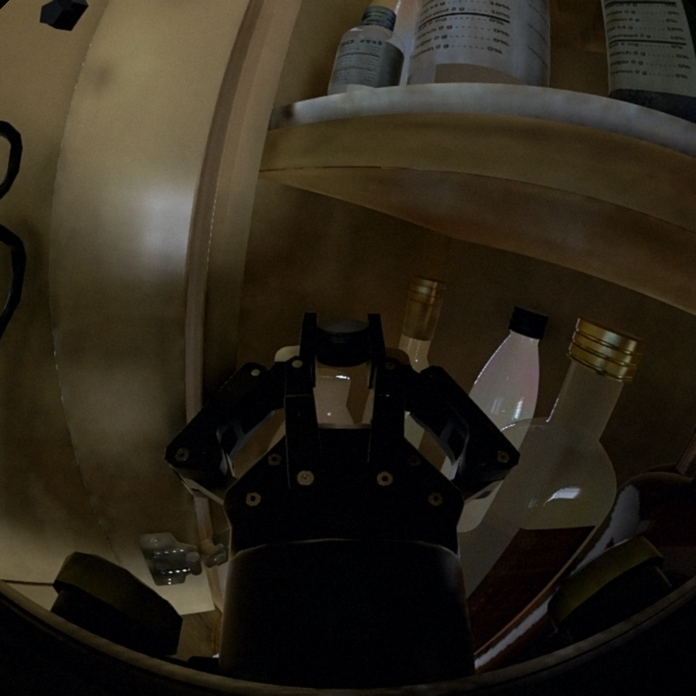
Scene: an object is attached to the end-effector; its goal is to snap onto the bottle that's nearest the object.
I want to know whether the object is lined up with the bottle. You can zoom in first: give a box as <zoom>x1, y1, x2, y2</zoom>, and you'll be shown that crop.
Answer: <zoom>290, 290, 390, 390</zoom>
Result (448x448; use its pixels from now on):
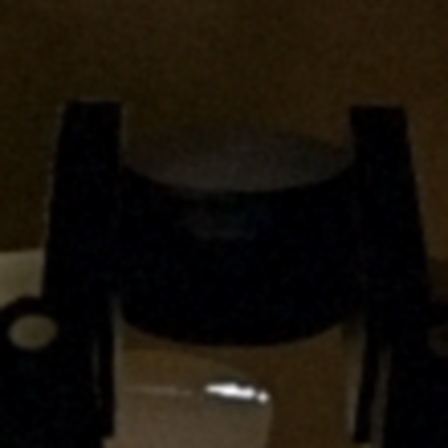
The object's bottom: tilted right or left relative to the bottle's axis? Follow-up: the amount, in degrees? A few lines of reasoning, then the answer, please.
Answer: Bottom at (230, 301)
10 mm back along its center line: (232, 225)
If it were straight, that would be at (244, 226)
The difference has a component of 11.8 px left
At about 8.17 px/mm, that's 11.8 / 8.17 = 1.4 mm
Its back end leans asin(1.4 / 10) = 8° that way, so its bottom points right
Final answer: 8° right
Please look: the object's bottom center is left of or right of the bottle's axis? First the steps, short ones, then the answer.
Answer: Bottom at (230, 301), bottle at (176, 390)
Gap along the axis ≈ 13.1 mm
Pushed straight on, it lands at (213, 396)
Its miss has a component of 37.1 px right
Scale that way ≈ 7.83 px/mm
Offset = 37.1 / 7.83 = 4.7 mm
Final answer: right
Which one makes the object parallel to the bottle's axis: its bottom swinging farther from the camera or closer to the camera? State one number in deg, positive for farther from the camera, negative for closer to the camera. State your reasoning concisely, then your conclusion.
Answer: If it were straight, the object would be seen about 70° from end-on
It's seen about 68° from end-on
Its back end leans 70 - 68 = 2° closer to the camera, so its bottom points farther from the camera
Final answer: -2
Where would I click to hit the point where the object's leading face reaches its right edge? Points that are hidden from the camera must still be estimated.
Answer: (349, 306)
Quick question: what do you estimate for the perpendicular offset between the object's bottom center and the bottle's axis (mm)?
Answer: 4.7
